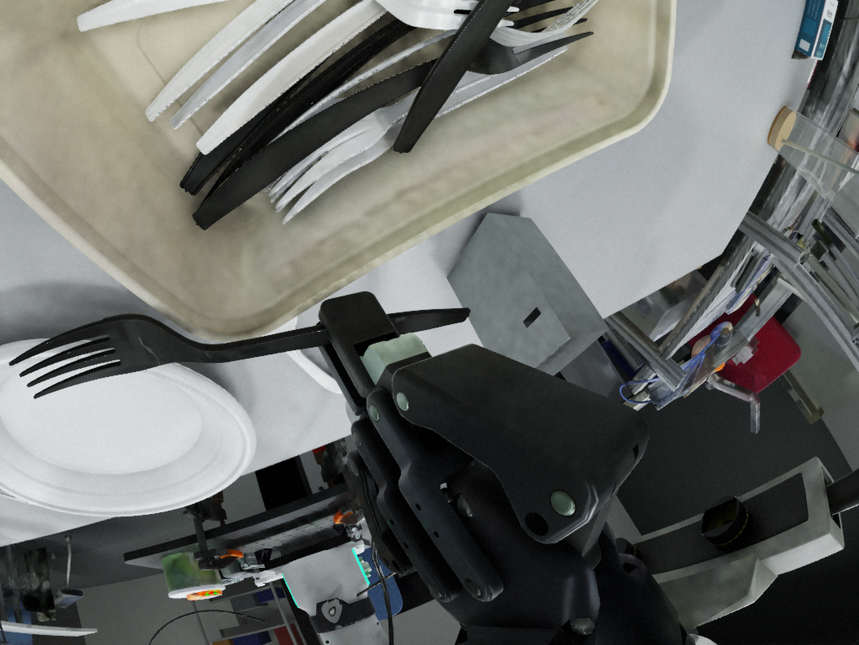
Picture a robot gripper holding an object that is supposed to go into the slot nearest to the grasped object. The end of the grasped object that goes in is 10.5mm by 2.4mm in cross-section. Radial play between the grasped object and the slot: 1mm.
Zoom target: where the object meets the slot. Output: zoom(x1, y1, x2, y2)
zoom(400, 210, 590, 400)
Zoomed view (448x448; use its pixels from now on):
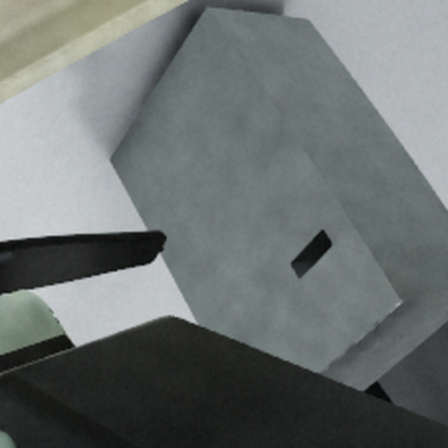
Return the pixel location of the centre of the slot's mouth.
(311, 254)
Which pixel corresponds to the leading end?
(161, 246)
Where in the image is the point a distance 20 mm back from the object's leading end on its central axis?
(73, 260)
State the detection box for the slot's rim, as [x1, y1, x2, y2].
[289, 228, 333, 280]
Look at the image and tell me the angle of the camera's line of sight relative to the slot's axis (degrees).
42
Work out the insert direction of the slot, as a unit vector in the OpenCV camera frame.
[0.84, -0.10, 0.54]
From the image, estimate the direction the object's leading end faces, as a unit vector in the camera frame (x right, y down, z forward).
[0.83, -0.14, 0.54]
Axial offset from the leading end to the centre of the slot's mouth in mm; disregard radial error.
35.0 mm
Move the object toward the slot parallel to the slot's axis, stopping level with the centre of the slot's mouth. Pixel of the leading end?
(288, 232)
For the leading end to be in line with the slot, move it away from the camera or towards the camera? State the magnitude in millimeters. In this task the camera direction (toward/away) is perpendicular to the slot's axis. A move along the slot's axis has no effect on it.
5.8 mm towards
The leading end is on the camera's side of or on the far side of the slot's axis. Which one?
far side
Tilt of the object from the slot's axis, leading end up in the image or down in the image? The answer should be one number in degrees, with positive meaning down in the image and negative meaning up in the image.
-2
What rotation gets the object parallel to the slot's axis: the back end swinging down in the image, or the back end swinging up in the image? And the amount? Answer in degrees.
2 degrees up
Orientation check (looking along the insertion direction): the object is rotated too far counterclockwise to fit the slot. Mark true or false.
True
